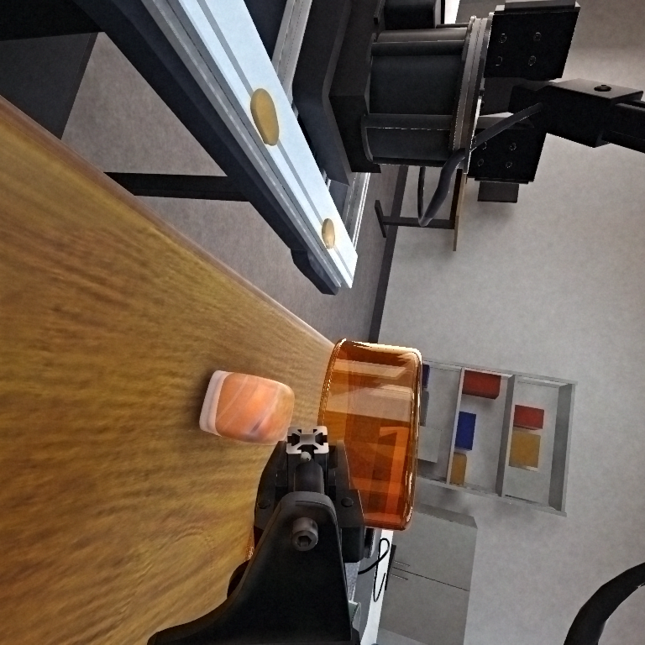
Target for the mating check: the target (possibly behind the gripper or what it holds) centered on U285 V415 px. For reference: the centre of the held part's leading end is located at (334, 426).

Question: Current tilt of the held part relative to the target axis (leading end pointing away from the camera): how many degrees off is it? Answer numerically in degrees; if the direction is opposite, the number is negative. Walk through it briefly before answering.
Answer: If it were straight, the held part would be seen about 77° from end-on
It's seen about 81° from end-on
Its tail end leans 81 - 77 = 4° away from the camera, so its leading end points toward the camera
So: -4

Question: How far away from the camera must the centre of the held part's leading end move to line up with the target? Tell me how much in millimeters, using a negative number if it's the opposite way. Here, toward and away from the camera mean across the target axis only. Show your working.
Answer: Leading end at (334, 426), target at (285, 415)
Gap along the axis ≈ 22.3 mm
Pushed straight on, it lands at (291, 416)
Its miss has a component of 6.1 px away from the camera
Scale that way ≈ 0.69 px/mm
Offset = 6.1 / 0.69 = 8.8 mm
So: -8.8

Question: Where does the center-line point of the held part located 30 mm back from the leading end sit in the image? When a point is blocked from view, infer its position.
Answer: (397, 434)

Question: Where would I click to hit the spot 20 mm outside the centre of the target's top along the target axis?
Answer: (325, 424)

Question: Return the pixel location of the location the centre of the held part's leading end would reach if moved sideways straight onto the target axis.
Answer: (329, 425)
